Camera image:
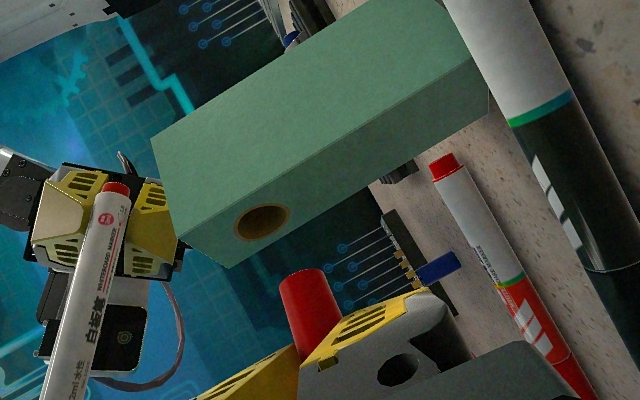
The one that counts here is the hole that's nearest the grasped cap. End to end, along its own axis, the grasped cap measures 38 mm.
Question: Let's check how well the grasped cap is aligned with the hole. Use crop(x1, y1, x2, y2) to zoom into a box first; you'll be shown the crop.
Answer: crop(190, 180, 380, 370)
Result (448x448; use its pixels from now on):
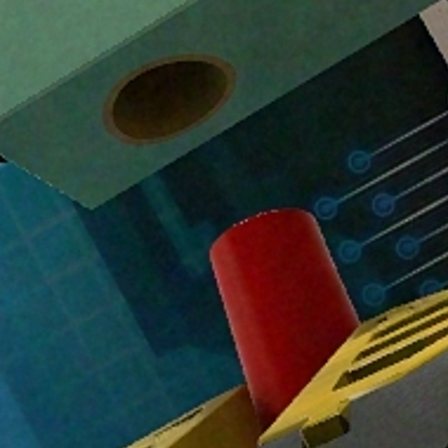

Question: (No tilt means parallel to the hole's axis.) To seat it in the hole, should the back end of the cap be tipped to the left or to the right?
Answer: right

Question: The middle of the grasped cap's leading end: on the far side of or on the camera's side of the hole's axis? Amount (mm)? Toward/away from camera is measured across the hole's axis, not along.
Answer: Far side, 9.2 mm

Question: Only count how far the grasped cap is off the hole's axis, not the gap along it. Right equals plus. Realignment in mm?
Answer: -4.2 mm

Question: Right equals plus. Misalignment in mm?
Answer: 4.2 mm
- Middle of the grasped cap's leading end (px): [263, 238]
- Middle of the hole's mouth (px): [169, 100]
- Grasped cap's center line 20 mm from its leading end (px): [311, 375]
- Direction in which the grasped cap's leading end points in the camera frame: [-0.33, -0.75, 0.57]
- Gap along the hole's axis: 21.3 mm
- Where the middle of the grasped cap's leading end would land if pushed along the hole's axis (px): [210, 120]
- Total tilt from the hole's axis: 4°
